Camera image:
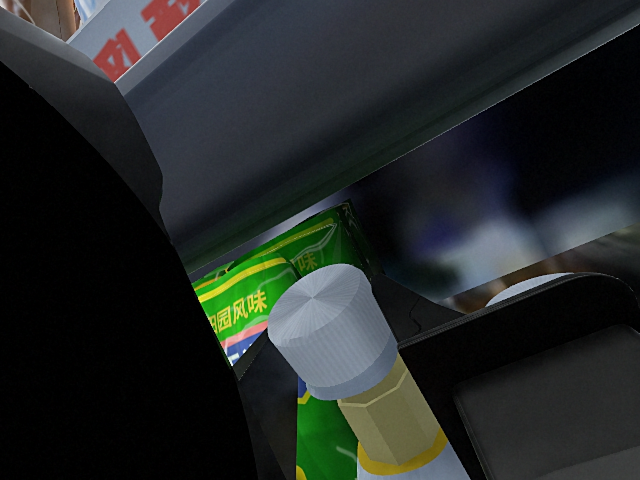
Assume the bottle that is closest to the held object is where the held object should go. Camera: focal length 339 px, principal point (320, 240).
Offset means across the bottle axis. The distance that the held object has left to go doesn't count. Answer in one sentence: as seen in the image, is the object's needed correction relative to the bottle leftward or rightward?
Its needed correction is rightward.
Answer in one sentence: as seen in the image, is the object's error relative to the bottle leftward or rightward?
Its error is leftward.
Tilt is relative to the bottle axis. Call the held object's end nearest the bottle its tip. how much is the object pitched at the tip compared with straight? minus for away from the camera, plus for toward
-15°
